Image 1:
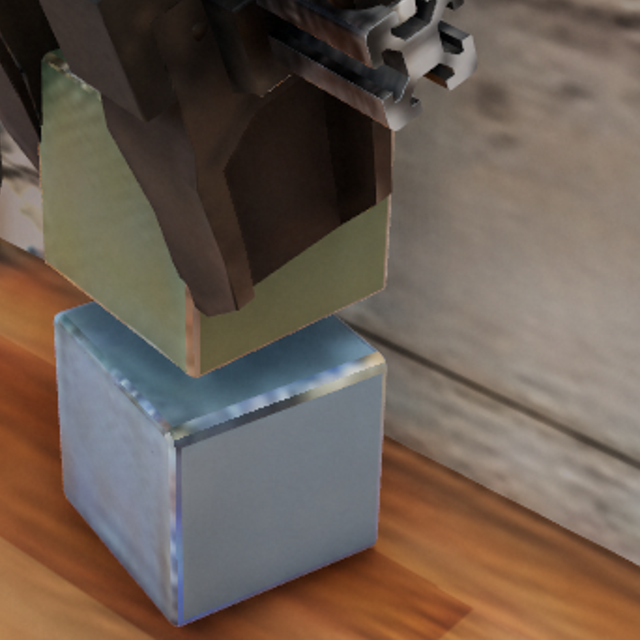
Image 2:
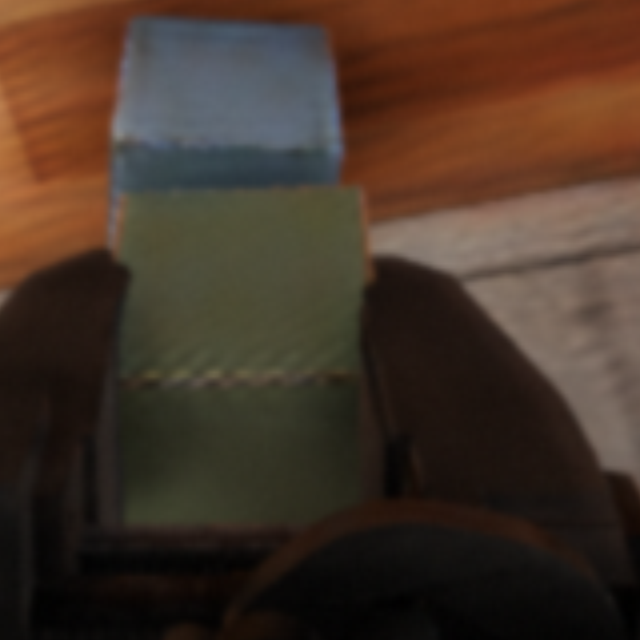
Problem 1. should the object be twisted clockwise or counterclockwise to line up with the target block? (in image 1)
clockwise
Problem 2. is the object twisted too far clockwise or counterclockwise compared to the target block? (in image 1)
counterclockwise
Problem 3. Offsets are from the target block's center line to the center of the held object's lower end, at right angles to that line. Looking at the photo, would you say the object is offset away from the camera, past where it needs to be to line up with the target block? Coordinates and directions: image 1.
Yes
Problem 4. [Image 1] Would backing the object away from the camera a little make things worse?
Yes
